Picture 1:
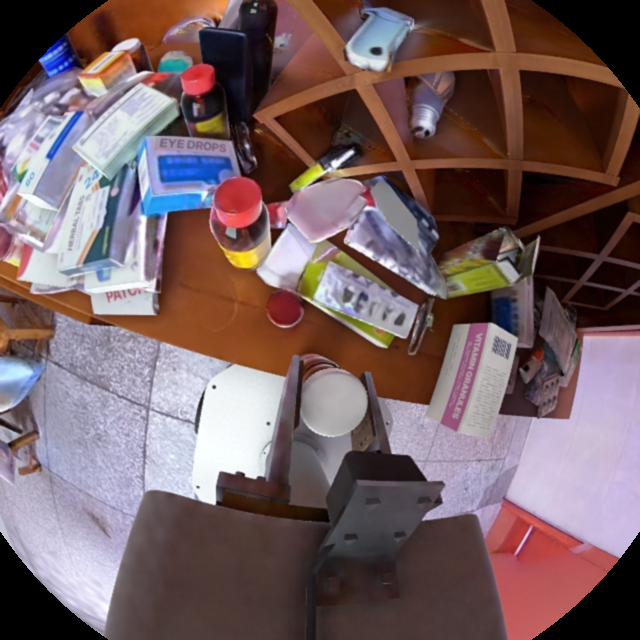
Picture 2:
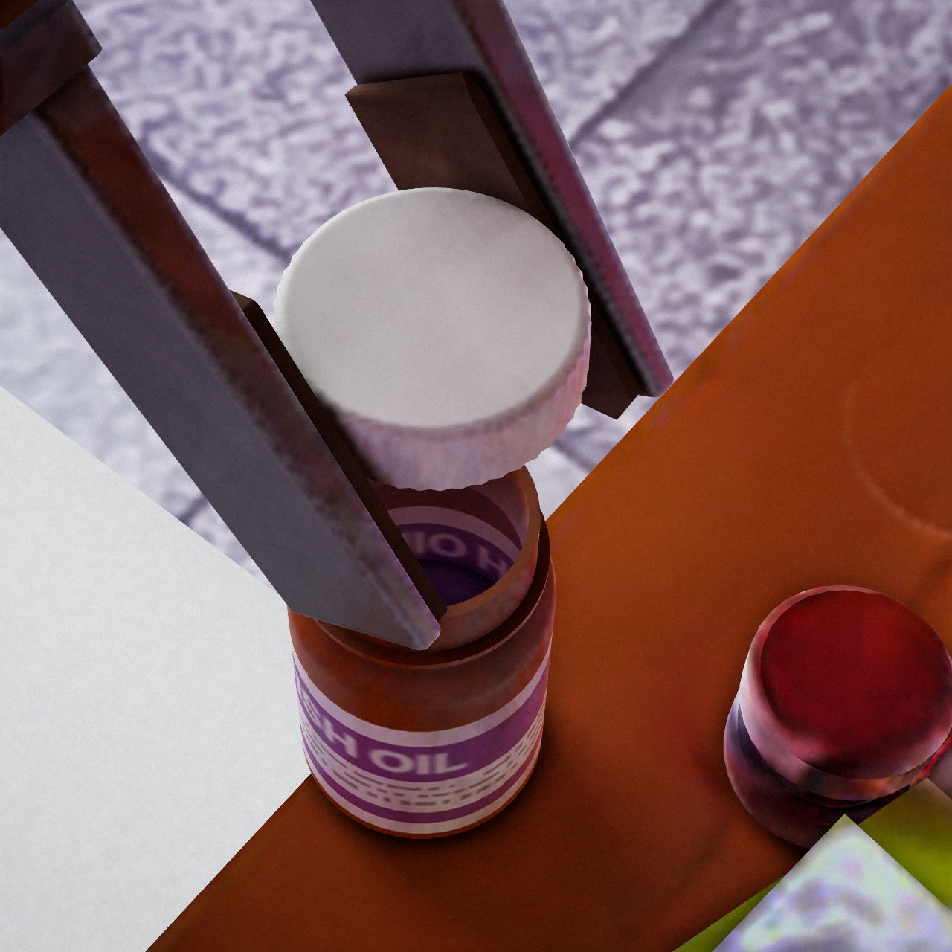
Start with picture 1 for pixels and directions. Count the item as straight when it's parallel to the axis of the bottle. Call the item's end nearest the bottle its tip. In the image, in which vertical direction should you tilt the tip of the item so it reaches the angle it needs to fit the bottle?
Down
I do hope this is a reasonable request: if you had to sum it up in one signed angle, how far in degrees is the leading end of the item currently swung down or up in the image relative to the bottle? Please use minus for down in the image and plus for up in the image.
+1.9°
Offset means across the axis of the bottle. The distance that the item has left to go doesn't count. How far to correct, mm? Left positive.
-4 mm
